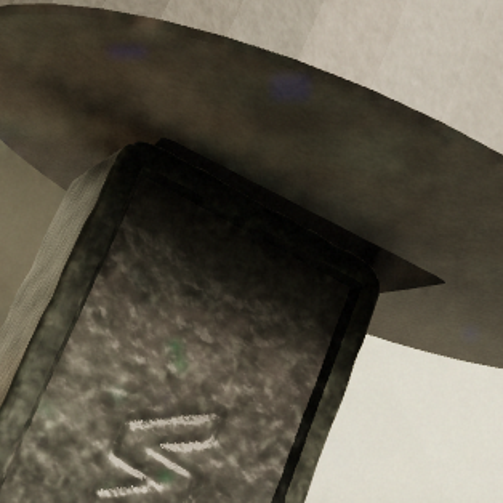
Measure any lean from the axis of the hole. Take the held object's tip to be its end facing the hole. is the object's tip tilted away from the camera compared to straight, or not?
yes

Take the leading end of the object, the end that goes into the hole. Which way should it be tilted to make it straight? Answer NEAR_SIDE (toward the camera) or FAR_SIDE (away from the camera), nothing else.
NEAR_SIDE

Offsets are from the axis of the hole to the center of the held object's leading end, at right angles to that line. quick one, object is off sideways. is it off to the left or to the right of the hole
to the left

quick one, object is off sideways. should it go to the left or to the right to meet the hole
to the right

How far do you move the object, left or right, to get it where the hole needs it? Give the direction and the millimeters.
8.2 mm right
